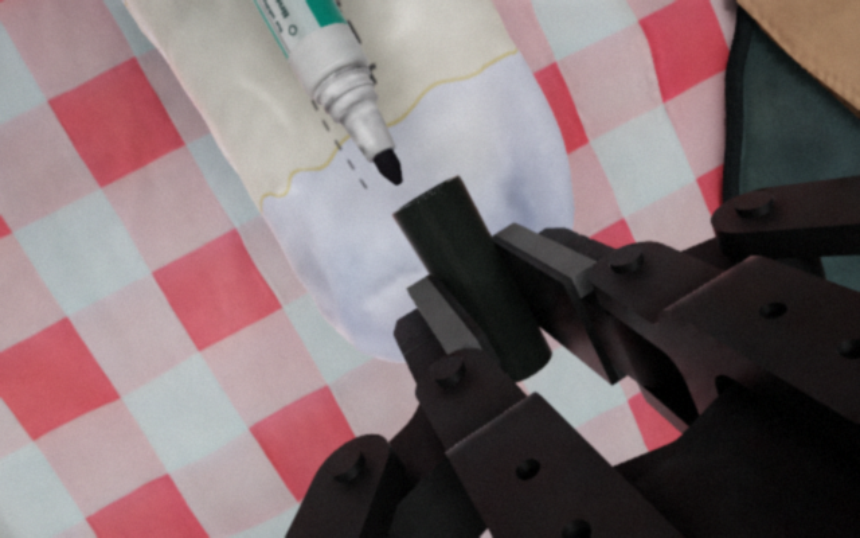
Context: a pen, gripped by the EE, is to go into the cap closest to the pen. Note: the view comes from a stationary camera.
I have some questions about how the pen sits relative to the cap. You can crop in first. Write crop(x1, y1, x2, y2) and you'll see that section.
crop(290, 50, 510, 270)
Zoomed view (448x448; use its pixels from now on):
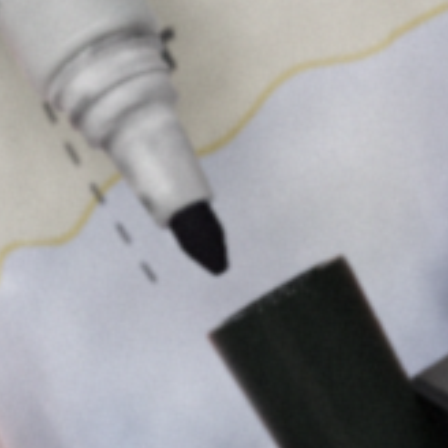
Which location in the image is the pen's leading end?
(222, 272)
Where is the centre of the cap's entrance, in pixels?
(273, 293)
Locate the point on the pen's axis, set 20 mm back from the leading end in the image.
(130, 115)
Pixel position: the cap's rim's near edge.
(275, 294)
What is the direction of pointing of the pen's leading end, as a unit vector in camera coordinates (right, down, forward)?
[0.50, 0.86, -0.01]
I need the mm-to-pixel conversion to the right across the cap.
9.8
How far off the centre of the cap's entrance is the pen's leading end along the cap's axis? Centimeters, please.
0.44 cm
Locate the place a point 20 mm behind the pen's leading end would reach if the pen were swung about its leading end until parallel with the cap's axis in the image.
(126, 109)
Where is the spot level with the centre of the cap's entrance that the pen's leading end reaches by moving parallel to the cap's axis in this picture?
(242, 307)
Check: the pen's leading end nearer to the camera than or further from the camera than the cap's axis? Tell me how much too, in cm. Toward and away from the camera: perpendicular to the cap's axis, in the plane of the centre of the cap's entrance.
Unclear from this view: probably between 1.40 cm nearer and 1.50 cm further. I'd look again from closer, or from another side.
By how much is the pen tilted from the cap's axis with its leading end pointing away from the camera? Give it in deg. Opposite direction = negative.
-9
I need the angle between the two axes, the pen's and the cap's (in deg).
9
